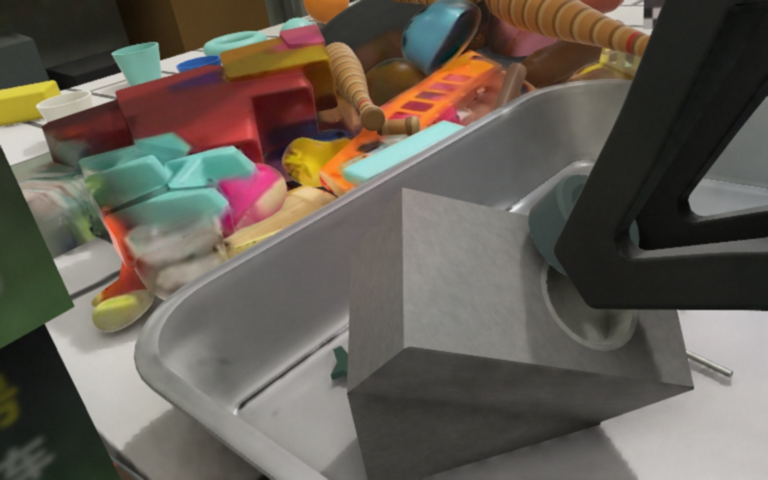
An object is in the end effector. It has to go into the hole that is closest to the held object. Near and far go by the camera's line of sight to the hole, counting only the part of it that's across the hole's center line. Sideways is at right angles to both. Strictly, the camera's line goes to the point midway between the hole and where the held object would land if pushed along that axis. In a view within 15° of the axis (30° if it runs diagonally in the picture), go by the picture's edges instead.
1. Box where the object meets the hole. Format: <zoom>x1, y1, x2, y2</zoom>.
<zoom>410, 70, 730, 390</zoom>
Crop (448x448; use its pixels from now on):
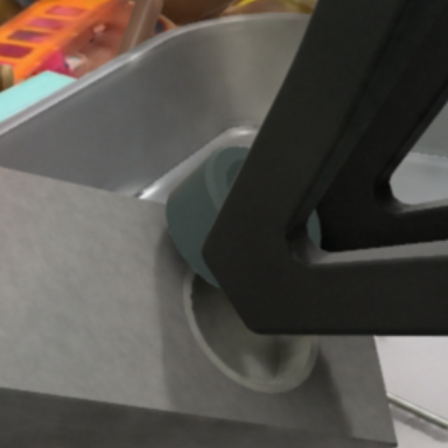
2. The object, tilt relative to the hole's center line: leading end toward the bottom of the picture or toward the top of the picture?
down
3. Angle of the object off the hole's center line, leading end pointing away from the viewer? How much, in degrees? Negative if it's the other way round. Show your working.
If it were straight, the object would be seen about 46° from end-on
It's seen about 55° from end-on
Its tail end leans 55 - 46 = 9° away from the viewer, so its leading end points toward the viewer
Answer: -9
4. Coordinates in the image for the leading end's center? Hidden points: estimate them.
(219, 240)
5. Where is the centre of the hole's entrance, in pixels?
(252, 315)
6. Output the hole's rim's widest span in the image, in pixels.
146 px
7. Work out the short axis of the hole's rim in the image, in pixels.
102 px
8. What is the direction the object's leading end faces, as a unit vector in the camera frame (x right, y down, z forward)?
[-0.45, 0.54, 0.72]
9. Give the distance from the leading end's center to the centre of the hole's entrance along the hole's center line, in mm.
2.7 mm
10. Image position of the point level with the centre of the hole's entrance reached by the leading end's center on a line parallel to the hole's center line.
(208, 247)
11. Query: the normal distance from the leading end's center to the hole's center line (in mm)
12.3 mm
